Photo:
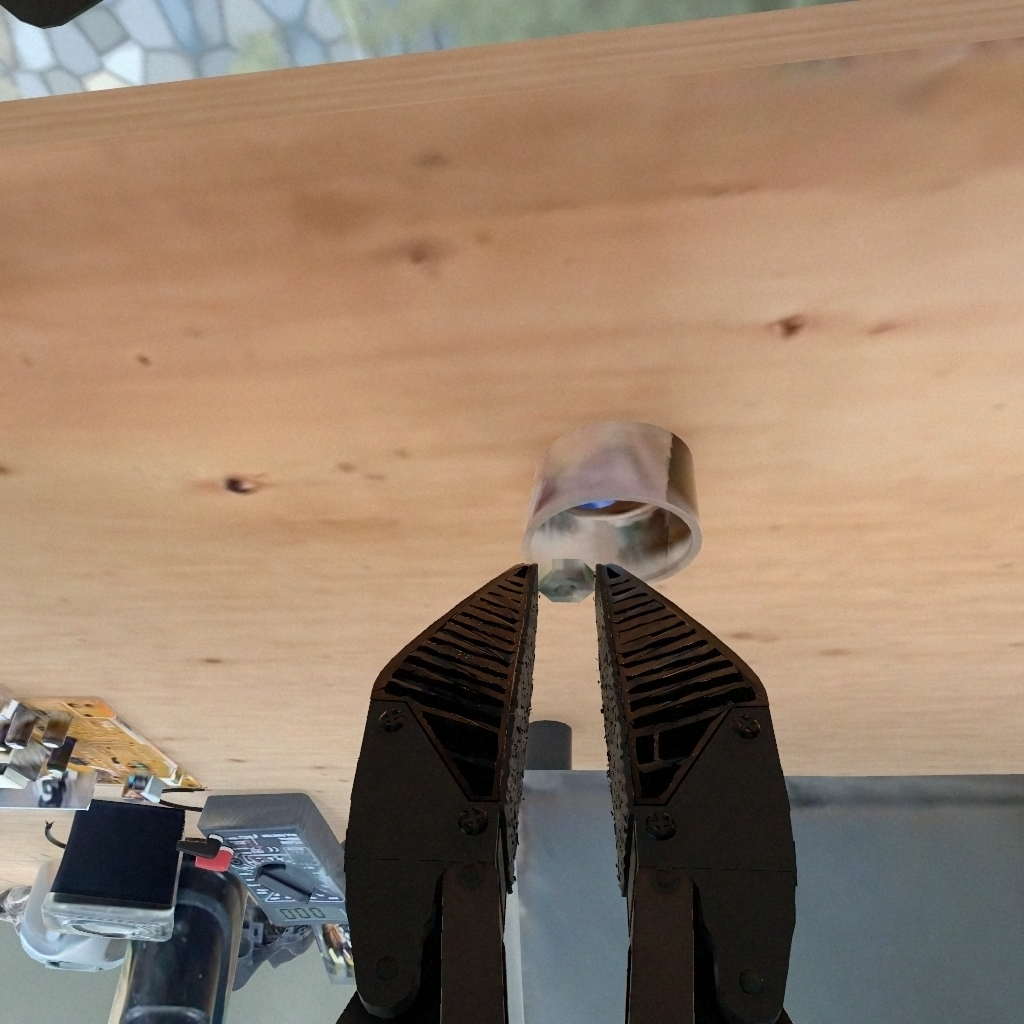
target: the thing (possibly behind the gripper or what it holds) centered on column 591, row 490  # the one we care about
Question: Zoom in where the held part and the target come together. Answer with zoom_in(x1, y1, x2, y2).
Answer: zoom_in(510, 440, 690, 620)
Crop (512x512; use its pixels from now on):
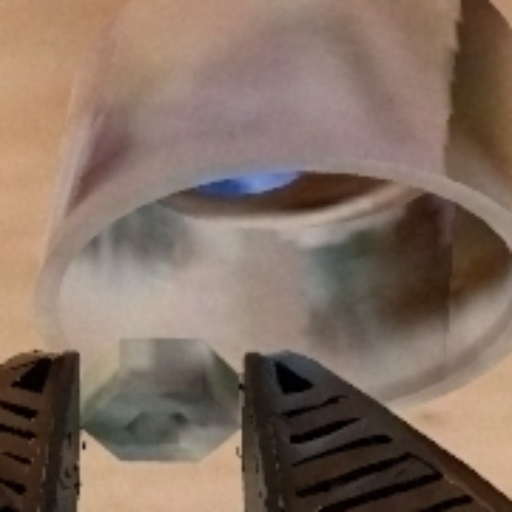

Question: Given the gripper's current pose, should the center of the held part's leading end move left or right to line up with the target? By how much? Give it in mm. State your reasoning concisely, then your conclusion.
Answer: Leading end at [160, 374], target at [232, 143]
Gap along the axis ≈ 23.0 mm
Pushed straight on, it lands at [161, 148]
Its miss has a component of 70.5 px left
Scale that way ≈ 11.49 px/mm
Offset = 70.5 / 11.49 = 6.1 mm
Final answer: Right, 6.1 mm
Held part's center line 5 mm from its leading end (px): [160, 427]
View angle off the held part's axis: 59°
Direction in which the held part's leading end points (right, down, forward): [0.04, -0.81, 0.58]
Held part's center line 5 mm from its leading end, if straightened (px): [160, 428]
